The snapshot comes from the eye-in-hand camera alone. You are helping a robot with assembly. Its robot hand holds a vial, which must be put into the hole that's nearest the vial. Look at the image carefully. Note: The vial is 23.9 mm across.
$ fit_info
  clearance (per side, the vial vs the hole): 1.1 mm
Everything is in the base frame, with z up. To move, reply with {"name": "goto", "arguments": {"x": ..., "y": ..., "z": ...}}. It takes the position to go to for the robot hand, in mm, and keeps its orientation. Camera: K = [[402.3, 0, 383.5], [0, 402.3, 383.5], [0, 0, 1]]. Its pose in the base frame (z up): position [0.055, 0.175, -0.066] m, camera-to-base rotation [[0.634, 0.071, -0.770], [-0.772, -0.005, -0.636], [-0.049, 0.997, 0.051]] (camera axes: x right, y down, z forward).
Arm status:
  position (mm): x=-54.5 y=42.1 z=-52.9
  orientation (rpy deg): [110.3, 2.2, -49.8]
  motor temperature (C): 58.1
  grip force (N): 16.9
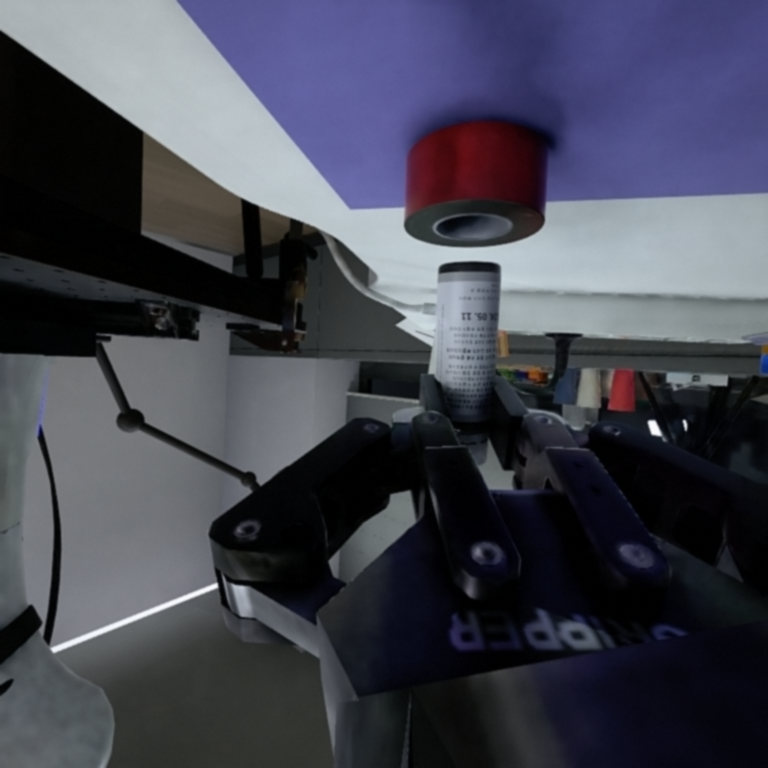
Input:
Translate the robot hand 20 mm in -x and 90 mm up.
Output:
{"name": "goto", "arguments": {"x": -74.5, "y": 42.1, "z": 37.1}}

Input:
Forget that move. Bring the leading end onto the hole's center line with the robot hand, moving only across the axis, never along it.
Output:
{"name": "goto", "arguments": {"x": -54.4, "y": 42.1, "z": -52.9}}
